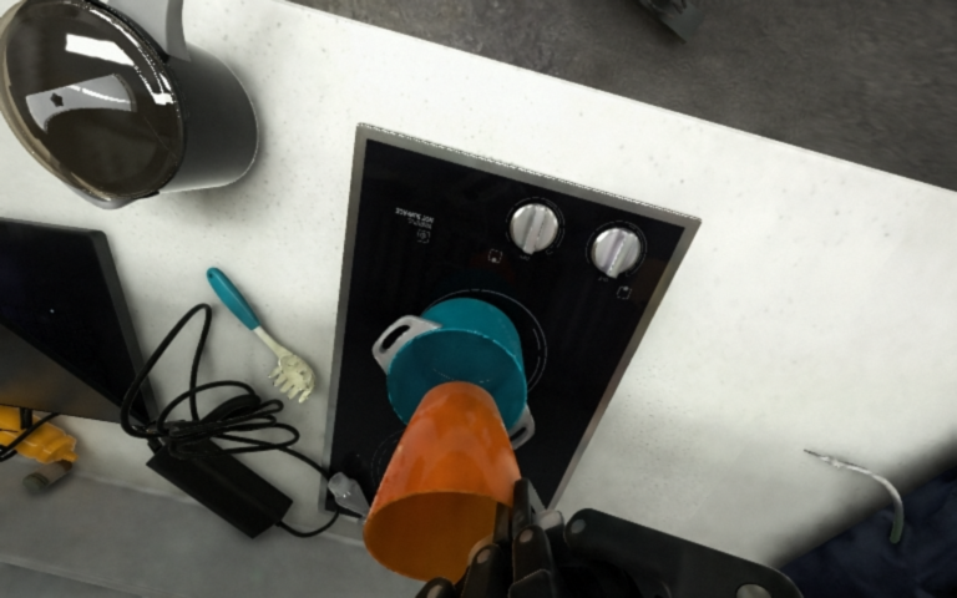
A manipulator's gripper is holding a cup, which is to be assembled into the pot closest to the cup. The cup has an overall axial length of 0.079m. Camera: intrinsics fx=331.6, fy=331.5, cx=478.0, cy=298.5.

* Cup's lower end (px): (458, 409)
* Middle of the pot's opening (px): (455, 391)
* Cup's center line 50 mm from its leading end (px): (453, 481)
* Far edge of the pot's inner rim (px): (444, 443)
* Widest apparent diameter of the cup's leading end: 76 px
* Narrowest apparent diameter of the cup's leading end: 55 px
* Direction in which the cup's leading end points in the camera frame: [0.00, -0.47, 0.88]
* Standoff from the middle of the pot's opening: 42.0 mm
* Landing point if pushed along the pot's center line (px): (465, 373)

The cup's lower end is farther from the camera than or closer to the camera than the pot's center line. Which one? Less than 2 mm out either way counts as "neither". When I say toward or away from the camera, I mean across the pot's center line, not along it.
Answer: Closer

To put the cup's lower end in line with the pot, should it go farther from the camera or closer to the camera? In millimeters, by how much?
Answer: Farther, 19.2 mm

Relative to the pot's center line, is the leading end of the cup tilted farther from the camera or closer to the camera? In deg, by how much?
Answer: Closer, 6°

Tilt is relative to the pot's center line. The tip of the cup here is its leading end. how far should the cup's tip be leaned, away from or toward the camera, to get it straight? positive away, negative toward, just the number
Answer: +6°
